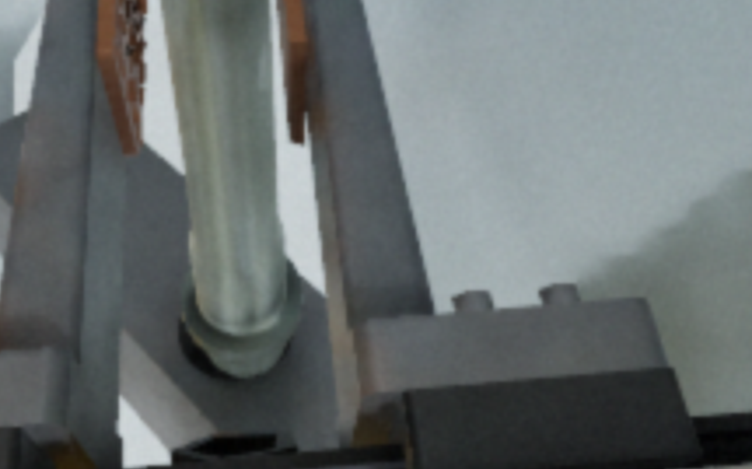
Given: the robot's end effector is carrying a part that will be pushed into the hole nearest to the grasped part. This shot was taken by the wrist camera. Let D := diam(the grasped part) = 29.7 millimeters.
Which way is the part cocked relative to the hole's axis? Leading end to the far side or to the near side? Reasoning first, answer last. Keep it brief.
If it were straight, the part would be seen about 35° from end-on
It's seen about 27° from end-on
Its back end leans 35 - 27 = 8° to the near side, so its leading end points to the far side
Final answer: far side
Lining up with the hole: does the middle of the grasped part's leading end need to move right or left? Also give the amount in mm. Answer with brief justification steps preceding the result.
Leading end at [245, 338], hole at [236, 327]
Gap along the axis ≈ 1.8 mm
Pushed straight in, it lands at [246, 342]
Its miss has a component of 8.8 px right
Scale that way ≈ 3.8 px/mm
Offset = 8.8 / 3.8 = 2.3 mm
Final answer: 2.3 mm left
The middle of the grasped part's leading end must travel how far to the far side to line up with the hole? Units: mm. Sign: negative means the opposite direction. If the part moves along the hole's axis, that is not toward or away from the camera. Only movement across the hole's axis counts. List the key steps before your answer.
Leading end at [245, 338], hole at [236, 327]
Gap along the axis ≈ 1.8 mm
Pushed straight in, it lands at [246, 342]
Its miss has a component of 16.5 px to the near side
Scale that way ≈ 3.32 px/mm
Offset = 16.5 / 3.32 = 5.0 mm
Final answer: 5.0
